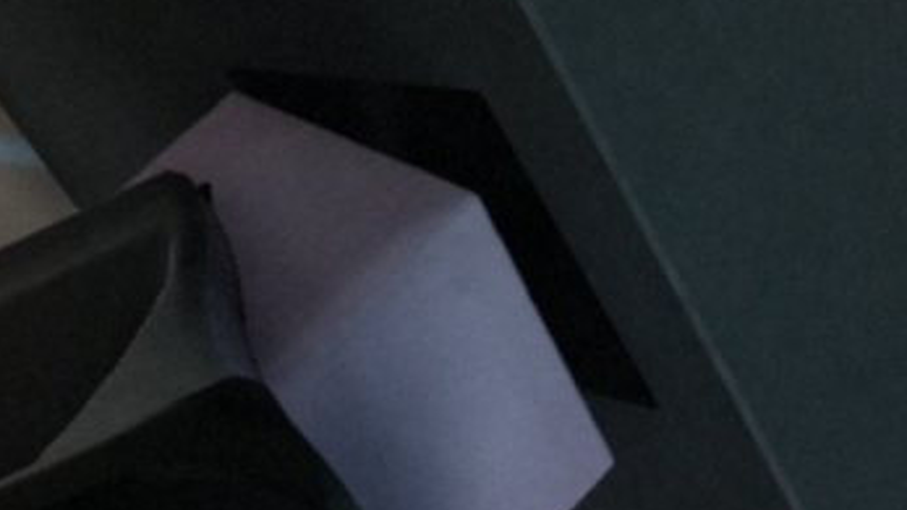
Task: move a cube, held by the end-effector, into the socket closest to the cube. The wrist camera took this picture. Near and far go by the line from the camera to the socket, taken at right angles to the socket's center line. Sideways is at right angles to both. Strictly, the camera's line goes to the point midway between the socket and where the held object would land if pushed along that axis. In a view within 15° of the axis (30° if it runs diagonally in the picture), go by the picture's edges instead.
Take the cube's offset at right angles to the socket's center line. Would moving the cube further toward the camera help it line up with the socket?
Yes
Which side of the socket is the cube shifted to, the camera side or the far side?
The far side, 2 mm.
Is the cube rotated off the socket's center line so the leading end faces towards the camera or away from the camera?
Towards
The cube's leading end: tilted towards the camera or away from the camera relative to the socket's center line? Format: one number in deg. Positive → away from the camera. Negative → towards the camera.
-4
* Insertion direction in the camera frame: [0.62, -0.67, 0.41]
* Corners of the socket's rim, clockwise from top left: [219, 66], [479, 89], [662, 411], [400, 344]
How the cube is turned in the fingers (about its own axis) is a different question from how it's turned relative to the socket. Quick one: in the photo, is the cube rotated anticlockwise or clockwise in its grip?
It's rotated clockwise in its grip.
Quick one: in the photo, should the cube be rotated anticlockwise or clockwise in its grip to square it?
It should be rotated anticlockwise in its grip.
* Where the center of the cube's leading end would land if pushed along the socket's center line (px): [440, 254]
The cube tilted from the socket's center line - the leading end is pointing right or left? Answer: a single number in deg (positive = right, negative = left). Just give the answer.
1
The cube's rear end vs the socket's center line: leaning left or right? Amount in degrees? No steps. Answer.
1° left
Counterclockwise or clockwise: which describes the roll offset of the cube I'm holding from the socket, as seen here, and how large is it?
Clockwise, 8°.
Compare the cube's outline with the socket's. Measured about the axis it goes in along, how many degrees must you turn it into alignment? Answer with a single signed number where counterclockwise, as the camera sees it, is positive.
+8 degrees
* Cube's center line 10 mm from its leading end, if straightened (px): [356, 340]
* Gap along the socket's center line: 2 mm
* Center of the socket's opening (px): [434, 234]
